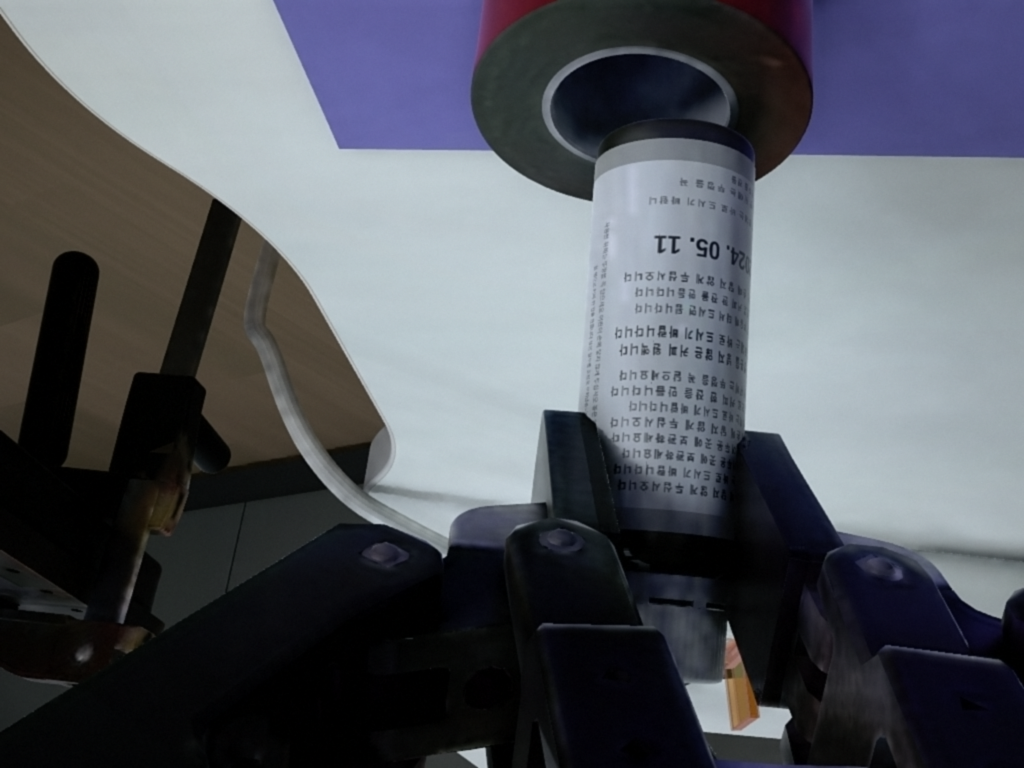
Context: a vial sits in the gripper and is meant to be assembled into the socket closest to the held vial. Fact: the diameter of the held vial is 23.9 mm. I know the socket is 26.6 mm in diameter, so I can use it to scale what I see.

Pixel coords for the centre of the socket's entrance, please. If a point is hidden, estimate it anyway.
(639, 114)
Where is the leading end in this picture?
(675, 147)
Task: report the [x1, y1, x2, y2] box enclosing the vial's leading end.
[598, 113, 754, 176]
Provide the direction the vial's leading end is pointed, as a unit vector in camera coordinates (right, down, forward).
[0.08, -0.98, 0.20]
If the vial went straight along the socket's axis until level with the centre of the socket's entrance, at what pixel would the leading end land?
(677, 120)
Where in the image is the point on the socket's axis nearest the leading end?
(636, 140)
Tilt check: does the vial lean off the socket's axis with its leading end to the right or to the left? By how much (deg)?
left, 1°
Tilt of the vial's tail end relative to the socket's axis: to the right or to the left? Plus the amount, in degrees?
right, 1°
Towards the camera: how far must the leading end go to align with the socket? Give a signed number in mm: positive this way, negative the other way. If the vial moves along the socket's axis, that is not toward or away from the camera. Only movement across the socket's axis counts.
1.2
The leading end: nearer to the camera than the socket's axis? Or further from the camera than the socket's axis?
further
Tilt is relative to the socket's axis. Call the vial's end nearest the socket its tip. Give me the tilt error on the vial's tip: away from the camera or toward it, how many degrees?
Toward the camera, 13°
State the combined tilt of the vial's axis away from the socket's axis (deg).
13°
